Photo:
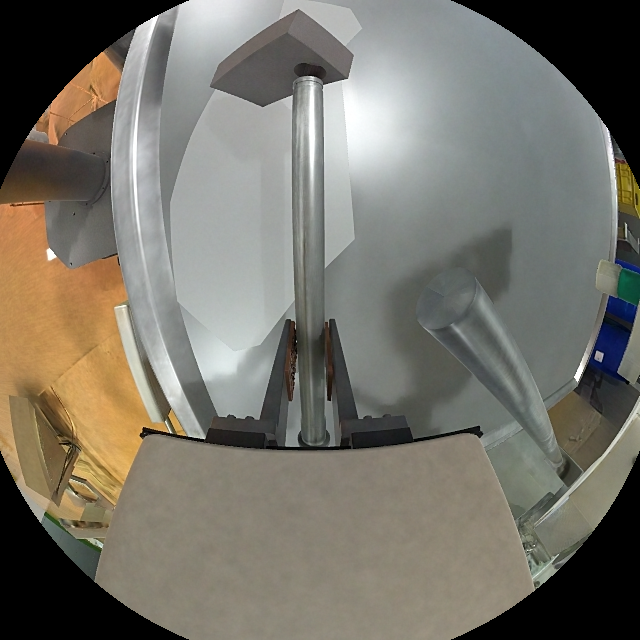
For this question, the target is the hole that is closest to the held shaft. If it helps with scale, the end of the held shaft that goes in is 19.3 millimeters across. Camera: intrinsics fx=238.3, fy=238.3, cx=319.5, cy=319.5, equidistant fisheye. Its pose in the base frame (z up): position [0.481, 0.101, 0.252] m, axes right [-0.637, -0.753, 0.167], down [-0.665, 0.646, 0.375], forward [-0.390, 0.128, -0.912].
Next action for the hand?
Tilt the held shaft's rear end 11° left, pivoting on its leading end. Move the held shaft 1.5 mm closer to the camera. Then slide it straight in.
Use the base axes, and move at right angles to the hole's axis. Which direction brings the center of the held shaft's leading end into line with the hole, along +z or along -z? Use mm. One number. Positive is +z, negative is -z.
1.5
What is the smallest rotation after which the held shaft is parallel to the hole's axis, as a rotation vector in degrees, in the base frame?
[-1, -1, -11]
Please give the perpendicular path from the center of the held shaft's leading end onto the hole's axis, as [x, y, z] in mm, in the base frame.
[0.6, 0.5, 1.5]
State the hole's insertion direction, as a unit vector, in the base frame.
[0.63, -0.78, 0.00]
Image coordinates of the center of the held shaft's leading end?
(308, 82)
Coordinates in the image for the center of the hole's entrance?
(310, 71)
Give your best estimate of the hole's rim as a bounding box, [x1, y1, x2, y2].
[293, 62, 326, 80]
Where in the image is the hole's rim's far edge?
(307, 79)
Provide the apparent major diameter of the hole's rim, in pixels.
33
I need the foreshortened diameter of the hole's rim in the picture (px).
17
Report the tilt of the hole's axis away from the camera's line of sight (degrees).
52
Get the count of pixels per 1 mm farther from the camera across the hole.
0.8
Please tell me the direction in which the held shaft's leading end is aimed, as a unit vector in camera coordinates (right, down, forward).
[-0.01, -0.93, -0.36]
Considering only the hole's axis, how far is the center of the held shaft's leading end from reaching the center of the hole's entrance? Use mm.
9.5 mm
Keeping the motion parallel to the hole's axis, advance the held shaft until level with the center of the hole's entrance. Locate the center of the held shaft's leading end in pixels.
(310, 73)
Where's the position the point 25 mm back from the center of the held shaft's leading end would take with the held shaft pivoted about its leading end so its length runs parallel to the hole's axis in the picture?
(300, 111)
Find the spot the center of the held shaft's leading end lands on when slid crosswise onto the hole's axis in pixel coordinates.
(307, 81)
